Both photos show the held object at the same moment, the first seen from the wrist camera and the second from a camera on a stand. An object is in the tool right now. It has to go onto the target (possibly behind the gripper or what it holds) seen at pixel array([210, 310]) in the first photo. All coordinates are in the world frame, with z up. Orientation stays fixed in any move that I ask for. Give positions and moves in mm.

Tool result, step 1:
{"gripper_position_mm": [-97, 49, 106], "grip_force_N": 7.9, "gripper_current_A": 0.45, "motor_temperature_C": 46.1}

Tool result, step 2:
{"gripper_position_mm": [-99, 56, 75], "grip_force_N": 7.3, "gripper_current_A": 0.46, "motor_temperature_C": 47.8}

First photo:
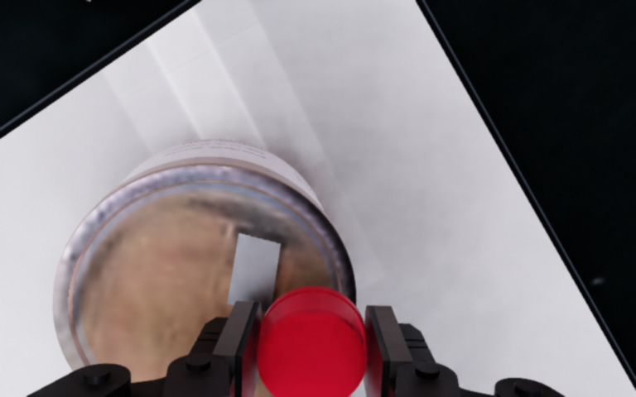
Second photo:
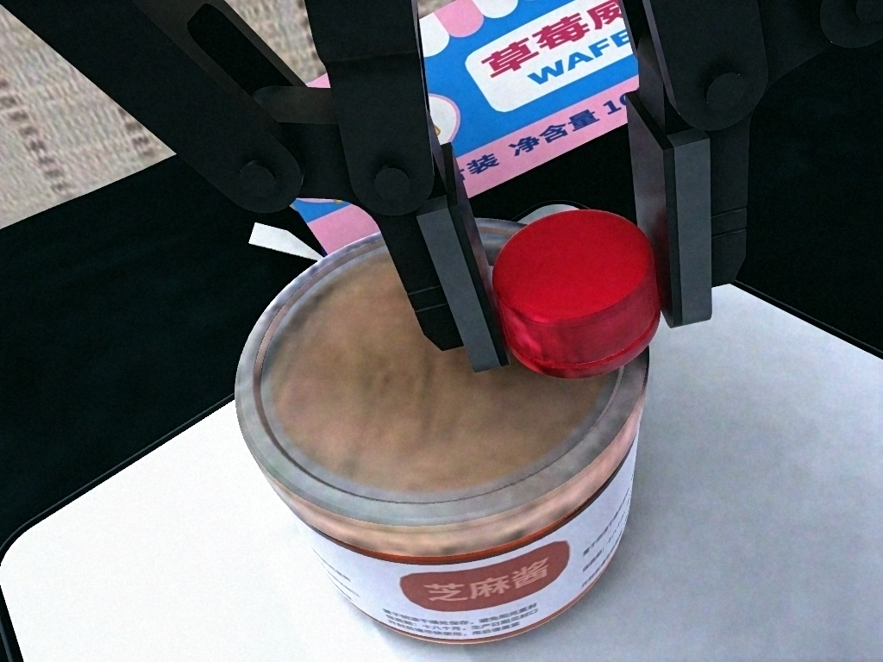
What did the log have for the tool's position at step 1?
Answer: [-97, 49, 106]

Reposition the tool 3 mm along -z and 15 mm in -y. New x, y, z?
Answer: [-99, 41, 72]

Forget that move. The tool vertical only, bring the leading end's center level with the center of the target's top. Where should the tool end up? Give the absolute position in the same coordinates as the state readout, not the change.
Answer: [-99, 56, 68]
